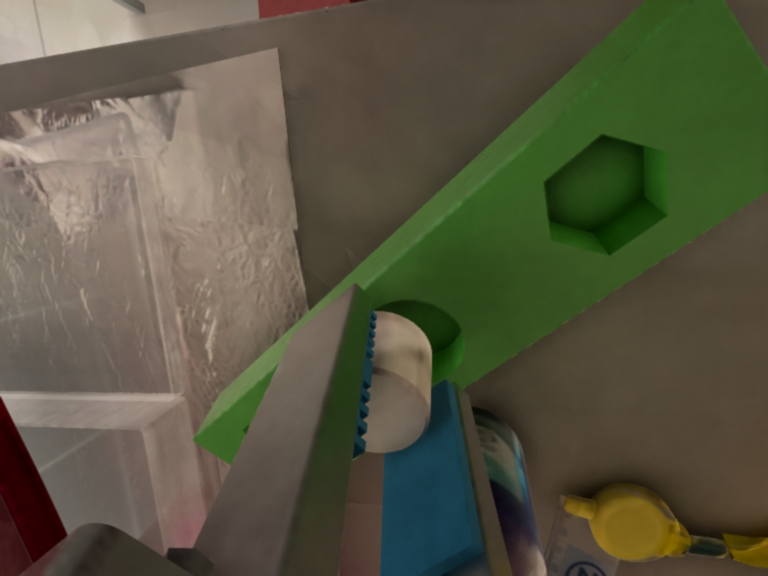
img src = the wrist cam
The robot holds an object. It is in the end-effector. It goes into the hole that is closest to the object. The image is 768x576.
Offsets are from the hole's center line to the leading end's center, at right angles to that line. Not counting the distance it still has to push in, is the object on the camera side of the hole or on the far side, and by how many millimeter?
On the camera side, 2.3 mm.
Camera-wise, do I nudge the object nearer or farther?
farther
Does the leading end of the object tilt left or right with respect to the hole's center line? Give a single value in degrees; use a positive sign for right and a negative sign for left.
0
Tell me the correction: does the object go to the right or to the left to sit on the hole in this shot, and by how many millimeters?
To the right, 7.8 millimeters
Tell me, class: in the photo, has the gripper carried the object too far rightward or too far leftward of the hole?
It has carried it too far leftward.
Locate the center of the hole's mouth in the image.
(411, 344)
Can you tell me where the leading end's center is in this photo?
(382, 352)
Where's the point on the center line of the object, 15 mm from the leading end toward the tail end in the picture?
(375, 390)
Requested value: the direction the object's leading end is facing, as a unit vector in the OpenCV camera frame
[0.11, -0.50, 0.86]
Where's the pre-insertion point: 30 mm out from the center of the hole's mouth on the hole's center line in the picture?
(404, 422)
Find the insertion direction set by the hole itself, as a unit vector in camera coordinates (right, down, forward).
[0.11, -0.50, 0.86]
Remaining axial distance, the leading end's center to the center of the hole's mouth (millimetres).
8.4 mm
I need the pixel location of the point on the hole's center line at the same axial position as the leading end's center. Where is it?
(410, 363)
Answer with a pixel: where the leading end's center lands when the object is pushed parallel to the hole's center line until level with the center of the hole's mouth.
(386, 334)
